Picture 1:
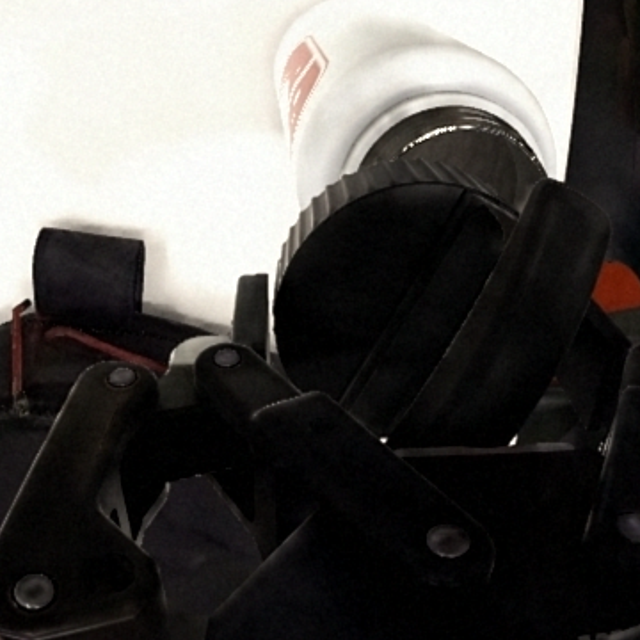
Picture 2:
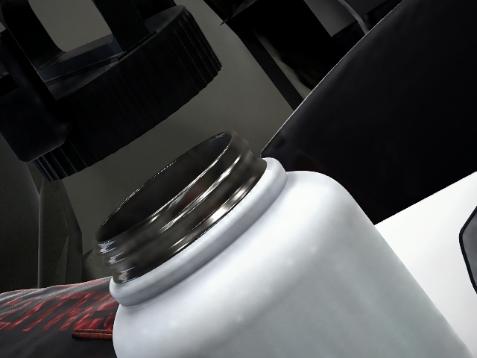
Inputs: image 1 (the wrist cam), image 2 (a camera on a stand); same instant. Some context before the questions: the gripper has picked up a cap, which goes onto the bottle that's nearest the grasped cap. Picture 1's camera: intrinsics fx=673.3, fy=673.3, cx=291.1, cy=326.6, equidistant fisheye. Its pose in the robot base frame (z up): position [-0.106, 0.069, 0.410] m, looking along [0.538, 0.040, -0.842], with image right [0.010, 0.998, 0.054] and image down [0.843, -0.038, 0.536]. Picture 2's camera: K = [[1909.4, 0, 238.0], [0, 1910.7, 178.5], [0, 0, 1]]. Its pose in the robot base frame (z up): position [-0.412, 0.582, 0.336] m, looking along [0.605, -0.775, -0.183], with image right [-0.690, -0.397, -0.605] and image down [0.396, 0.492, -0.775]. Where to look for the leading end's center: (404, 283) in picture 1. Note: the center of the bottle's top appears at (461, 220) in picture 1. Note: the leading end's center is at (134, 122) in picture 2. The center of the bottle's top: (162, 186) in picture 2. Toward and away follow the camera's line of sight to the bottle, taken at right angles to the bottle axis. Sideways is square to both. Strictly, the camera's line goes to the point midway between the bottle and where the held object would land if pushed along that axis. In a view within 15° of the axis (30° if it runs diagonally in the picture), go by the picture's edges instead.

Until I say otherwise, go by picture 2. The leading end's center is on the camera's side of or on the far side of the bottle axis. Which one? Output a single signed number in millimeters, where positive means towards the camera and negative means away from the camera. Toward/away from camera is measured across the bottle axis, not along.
-21.6

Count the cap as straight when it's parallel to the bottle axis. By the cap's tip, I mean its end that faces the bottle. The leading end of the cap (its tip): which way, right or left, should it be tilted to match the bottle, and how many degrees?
Right, 4°

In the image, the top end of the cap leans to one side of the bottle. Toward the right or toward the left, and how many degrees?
Toward the right, 4°

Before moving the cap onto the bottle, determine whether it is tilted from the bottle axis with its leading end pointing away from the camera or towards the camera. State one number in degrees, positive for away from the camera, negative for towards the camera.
1

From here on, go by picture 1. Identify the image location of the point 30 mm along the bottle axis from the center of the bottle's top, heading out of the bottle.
(494, 269)

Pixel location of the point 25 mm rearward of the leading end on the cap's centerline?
(422, 328)

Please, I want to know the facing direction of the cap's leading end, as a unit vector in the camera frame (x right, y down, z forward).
[-0.02, -0.48, 0.88]

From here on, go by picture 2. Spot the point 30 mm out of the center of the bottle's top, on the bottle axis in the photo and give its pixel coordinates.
(103, 111)

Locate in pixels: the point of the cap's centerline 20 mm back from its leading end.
(99, 71)

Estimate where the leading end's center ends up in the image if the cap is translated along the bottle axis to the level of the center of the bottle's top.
(169, 167)

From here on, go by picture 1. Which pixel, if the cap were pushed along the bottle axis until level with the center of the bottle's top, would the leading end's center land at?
(391, 252)
